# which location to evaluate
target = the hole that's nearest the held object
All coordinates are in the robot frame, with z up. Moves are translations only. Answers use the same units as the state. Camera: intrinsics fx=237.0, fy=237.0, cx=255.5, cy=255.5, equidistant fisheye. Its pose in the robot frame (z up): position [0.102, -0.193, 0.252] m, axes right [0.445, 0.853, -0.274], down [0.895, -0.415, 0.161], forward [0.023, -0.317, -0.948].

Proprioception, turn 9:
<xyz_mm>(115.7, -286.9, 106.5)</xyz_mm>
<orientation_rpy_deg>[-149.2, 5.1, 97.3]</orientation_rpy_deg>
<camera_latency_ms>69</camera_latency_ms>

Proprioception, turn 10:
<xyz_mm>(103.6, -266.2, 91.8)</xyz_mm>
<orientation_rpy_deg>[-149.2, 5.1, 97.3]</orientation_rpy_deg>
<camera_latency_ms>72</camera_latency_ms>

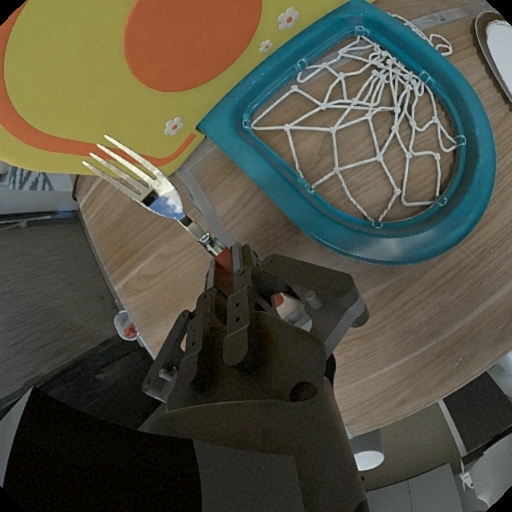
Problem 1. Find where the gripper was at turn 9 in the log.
(115.7, -286.9, 106.5)
